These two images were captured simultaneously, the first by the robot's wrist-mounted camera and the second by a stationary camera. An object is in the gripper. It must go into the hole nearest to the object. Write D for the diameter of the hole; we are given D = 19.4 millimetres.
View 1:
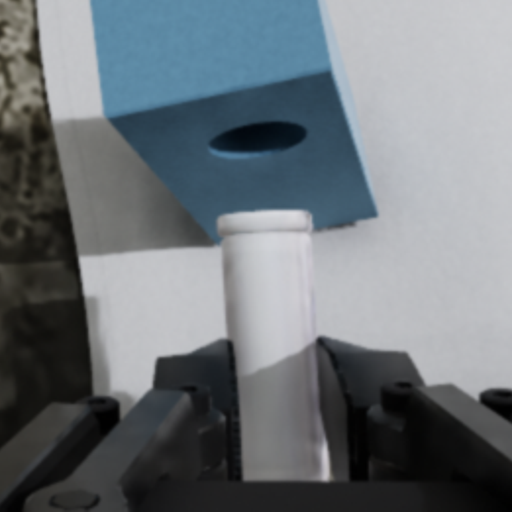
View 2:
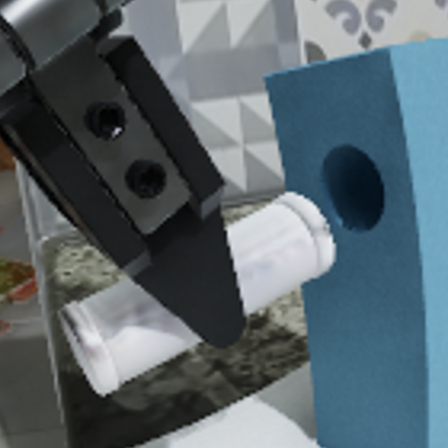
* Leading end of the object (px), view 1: [263, 214]
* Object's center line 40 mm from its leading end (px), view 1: [278, 430]
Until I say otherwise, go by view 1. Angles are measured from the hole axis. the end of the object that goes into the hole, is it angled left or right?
right
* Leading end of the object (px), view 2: [307, 232]
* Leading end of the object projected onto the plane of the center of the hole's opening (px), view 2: [348, 215]
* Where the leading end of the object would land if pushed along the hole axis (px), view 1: [252, 151]
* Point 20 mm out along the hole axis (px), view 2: [283, 213]
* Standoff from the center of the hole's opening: 13.0 mm
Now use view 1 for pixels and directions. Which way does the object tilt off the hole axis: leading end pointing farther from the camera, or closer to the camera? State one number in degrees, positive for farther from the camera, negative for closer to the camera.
-11
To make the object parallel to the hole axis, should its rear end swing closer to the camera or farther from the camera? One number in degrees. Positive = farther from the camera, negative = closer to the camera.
-11
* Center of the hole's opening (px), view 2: [351, 189]
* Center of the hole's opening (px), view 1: [257, 140]
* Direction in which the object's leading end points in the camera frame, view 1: [-0.04, -0.97, 0.23]
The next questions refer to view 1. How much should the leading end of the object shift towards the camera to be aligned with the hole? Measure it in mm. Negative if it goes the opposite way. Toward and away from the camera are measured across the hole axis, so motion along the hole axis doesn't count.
6.1
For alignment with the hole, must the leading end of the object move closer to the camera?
Yes
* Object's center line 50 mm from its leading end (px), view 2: [93, 346]
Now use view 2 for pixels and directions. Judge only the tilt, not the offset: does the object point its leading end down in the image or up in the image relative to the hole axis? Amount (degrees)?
Up, 8°
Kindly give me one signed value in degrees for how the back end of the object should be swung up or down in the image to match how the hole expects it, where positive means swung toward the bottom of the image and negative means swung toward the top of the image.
-8°
